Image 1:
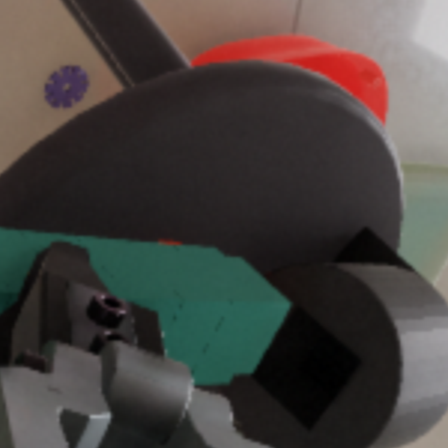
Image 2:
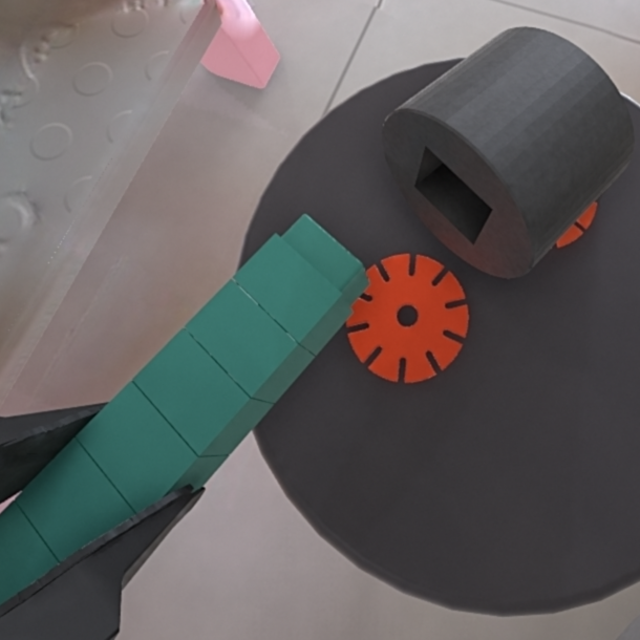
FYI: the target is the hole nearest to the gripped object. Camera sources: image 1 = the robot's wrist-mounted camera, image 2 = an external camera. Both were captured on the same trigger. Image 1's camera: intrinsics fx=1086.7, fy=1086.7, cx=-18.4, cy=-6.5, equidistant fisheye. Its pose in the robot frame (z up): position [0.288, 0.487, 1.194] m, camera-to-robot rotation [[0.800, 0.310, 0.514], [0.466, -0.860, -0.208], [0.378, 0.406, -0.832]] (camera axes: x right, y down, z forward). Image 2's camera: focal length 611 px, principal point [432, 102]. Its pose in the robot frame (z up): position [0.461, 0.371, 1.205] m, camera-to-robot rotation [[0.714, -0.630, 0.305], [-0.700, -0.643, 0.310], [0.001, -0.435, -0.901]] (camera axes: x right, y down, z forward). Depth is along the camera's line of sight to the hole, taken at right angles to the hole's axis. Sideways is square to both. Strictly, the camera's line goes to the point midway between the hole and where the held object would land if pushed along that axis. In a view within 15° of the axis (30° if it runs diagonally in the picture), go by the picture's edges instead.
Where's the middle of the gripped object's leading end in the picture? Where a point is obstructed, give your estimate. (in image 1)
[246, 315]
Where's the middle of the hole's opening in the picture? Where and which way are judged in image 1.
[304, 368]
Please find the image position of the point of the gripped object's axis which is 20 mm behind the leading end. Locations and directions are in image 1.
[180, 314]
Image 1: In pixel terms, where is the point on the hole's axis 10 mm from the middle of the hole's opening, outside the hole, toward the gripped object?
[283, 370]
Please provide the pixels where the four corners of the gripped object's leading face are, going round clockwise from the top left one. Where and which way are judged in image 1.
[240, 255], [293, 304], [252, 375], [202, 324]
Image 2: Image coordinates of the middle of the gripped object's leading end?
[338, 249]
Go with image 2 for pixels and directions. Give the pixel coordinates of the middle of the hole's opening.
[450, 197]
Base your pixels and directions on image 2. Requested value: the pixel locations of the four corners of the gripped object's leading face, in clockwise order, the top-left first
[304, 212], [363, 264], [371, 284], [317, 236]
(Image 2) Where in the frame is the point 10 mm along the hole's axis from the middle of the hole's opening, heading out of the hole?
[421, 223]
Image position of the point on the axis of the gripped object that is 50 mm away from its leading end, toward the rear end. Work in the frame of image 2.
[169, 434]
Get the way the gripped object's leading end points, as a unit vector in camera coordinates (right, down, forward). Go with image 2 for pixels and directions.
[0.64, -0.67, 0.37]
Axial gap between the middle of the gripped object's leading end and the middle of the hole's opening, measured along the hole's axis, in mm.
26.0 mm
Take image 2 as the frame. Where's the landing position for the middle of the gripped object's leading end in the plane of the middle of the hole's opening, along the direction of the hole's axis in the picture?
[417, 184]
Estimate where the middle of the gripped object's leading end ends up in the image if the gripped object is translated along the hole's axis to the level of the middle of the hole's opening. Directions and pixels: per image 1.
[303, 313]
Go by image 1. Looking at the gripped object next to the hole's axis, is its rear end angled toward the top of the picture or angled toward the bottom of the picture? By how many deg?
up, 2 deg
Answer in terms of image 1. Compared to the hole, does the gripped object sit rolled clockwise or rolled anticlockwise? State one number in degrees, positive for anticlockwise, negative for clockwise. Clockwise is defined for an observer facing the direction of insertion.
3
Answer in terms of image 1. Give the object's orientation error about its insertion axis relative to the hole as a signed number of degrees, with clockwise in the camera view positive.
-3°
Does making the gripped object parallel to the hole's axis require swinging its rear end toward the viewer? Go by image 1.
yes
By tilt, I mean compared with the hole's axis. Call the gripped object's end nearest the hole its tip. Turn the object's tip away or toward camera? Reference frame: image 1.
away
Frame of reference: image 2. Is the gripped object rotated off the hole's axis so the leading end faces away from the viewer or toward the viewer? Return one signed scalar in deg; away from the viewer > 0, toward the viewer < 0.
-8
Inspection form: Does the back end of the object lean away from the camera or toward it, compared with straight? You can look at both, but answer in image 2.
The back end leans 8° away from the camera.
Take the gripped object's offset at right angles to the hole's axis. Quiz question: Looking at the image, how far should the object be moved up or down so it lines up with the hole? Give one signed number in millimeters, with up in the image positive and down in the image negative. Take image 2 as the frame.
-7.7 mm
